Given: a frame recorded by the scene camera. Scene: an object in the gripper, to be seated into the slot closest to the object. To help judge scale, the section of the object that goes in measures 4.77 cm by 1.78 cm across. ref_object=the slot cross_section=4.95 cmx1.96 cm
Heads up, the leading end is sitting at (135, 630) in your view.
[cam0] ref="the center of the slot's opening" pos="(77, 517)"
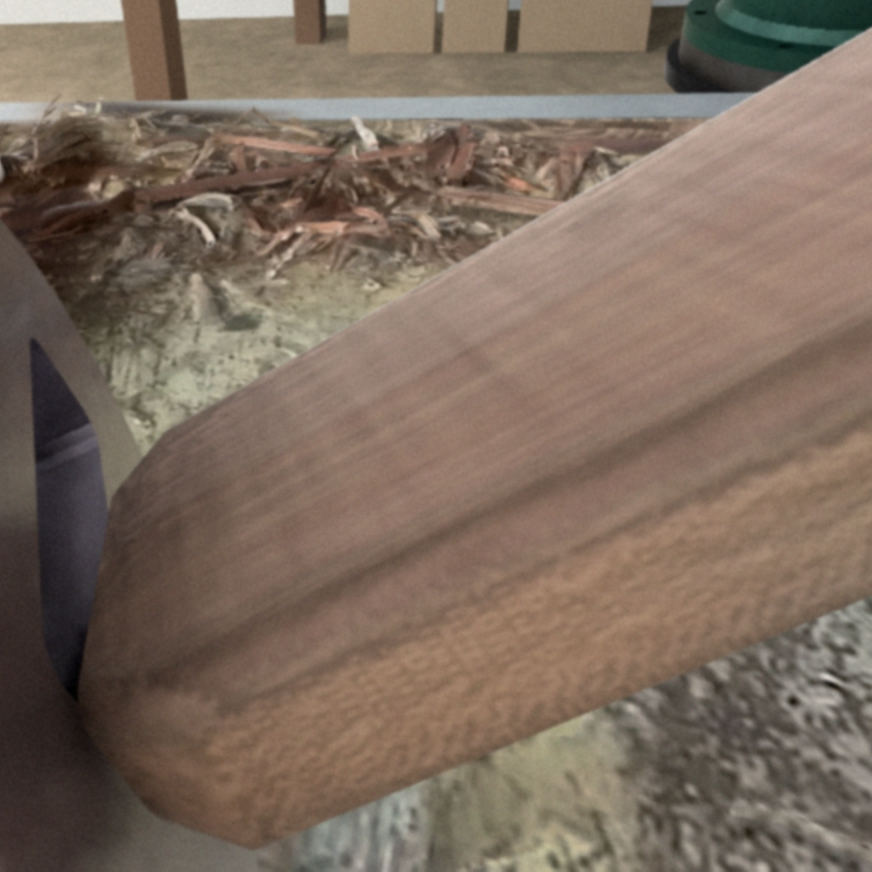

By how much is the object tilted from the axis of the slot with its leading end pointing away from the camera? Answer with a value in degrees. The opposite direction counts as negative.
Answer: 7.3
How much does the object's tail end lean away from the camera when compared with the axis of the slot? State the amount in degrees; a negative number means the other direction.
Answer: -7.3
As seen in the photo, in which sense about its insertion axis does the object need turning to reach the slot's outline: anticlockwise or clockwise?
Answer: anticlockwise
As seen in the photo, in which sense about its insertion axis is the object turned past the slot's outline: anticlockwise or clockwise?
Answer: clockwise
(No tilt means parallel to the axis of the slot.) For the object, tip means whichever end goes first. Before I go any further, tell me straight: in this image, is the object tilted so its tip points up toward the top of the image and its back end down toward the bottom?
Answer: No
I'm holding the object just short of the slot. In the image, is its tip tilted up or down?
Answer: Down
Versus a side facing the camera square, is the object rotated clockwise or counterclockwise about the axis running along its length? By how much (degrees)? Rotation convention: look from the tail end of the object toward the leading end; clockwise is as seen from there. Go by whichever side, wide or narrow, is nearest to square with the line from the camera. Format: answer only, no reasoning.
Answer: Counterclockwise, 31.9°
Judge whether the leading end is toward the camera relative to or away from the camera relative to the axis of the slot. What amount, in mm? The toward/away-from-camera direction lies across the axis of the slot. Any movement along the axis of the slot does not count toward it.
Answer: Toward, 1.9 mm
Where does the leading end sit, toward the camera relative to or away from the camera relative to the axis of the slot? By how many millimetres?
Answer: Toward, 1.9 mm
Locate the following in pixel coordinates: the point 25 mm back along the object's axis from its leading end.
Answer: (346, 520)
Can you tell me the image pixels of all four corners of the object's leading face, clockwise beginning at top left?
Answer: (111, 480), (178, 569), (169, 846), (68, 723)
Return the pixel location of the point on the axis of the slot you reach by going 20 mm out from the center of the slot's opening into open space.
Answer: (242, 445)
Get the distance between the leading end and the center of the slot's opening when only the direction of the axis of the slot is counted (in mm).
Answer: 2.1 mm
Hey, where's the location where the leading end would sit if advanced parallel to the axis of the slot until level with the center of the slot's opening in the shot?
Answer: (117, 637)
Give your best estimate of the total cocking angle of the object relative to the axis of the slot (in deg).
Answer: 8.9°
